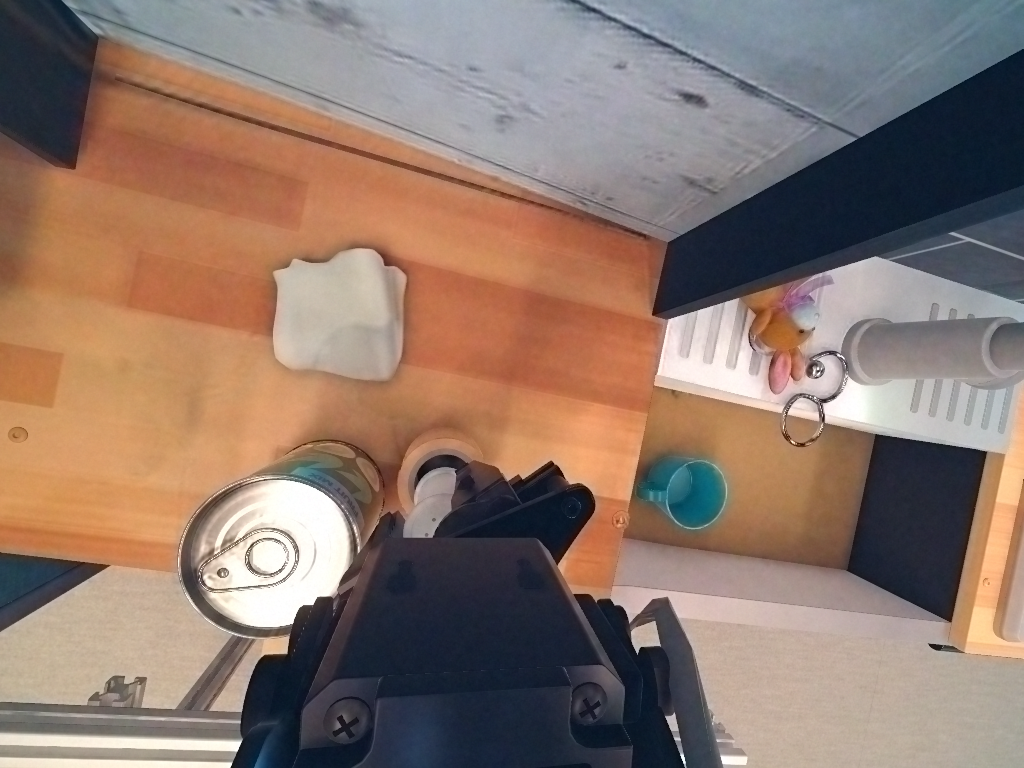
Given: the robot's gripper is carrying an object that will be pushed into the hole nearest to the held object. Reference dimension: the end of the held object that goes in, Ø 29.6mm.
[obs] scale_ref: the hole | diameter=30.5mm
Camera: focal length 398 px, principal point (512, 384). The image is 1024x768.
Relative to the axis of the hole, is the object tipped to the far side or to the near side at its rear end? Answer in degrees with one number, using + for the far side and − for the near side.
-1.9
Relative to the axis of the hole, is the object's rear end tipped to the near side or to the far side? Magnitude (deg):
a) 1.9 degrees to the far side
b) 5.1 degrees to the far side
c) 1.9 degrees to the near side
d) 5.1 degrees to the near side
c
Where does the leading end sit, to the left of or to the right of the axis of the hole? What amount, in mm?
0.4 mm left
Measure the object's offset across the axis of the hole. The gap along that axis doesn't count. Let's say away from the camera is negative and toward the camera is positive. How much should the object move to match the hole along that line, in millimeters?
+5.5 mm
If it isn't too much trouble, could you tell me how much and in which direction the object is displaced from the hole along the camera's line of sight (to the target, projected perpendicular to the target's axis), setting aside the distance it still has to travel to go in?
5.5 mm away from the camera
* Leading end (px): (444, 495)
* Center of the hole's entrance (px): (444, 483)
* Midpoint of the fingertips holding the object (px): (444, 513)
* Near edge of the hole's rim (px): (443, 454)
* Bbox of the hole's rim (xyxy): [414, 454, 474, 512]
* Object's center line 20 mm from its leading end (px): (444, 508)
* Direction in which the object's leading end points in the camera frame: [-0.16, -0.01, 0.99]
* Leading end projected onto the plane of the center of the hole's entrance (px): (444, 494)
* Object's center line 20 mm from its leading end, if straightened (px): (444, 509)
